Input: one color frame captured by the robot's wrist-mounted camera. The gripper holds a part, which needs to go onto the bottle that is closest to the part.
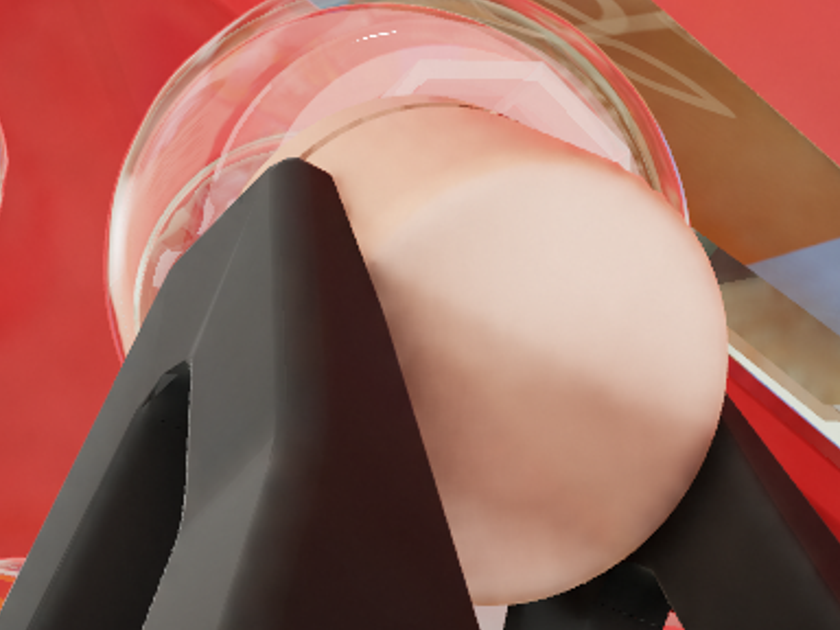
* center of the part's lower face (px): (404, 304)
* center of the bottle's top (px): (482, 209)
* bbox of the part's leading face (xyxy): [200, 95, 593, 507]
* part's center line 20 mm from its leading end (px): (529, 386)
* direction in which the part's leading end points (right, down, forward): [-0.36, -0.17, 0.92]
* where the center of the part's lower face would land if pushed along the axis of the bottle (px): (391, 309)

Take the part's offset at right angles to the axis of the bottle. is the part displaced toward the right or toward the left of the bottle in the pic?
toward the left

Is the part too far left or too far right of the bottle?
left

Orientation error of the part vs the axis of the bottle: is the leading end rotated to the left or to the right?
left

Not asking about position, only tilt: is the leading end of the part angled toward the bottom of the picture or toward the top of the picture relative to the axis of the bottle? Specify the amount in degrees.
up, 17°

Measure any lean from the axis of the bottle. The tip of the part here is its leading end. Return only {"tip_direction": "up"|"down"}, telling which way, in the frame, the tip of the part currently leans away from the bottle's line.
{"tip_direction": "up"}

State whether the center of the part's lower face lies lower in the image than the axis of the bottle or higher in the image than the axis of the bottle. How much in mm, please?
lower, 7 mm

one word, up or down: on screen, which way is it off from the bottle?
down
